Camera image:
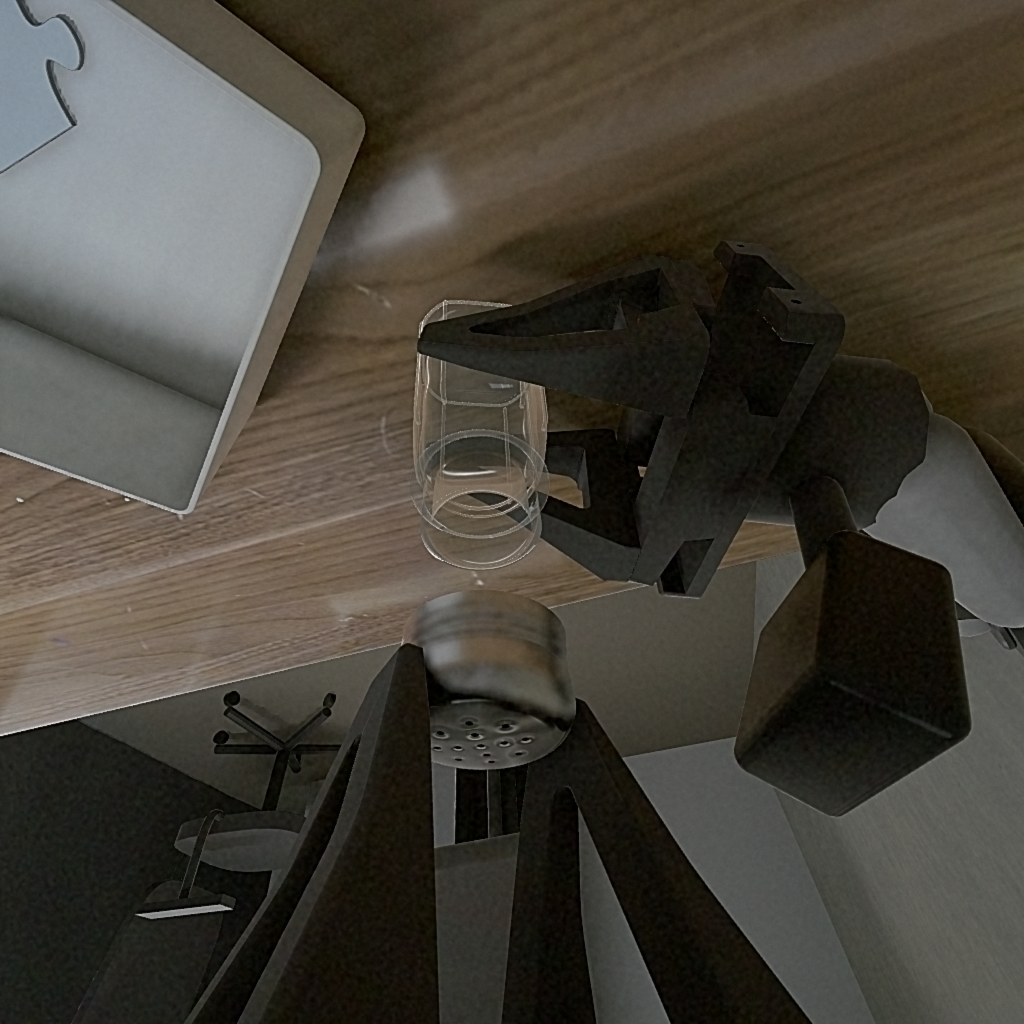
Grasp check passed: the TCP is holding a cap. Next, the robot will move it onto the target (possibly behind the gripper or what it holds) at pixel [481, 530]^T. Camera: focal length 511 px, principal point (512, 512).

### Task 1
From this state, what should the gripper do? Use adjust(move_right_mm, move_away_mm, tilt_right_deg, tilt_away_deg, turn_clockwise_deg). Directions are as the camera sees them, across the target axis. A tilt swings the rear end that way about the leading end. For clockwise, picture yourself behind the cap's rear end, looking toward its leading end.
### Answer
adjust(-0.1, -1.8, 3, 0, 0)

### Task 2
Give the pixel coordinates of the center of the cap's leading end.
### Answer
(484, 640)

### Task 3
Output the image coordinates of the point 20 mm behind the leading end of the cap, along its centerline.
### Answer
(481, 737)

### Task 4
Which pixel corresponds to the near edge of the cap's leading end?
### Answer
(483, 588)

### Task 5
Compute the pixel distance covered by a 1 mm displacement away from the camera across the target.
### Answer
2.9

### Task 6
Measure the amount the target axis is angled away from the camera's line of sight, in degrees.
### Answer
45°

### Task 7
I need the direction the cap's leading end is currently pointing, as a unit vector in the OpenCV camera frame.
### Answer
[-0.01, -0.67, 0.74]

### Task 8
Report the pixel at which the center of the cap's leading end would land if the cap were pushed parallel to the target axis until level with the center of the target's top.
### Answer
(482, 536)
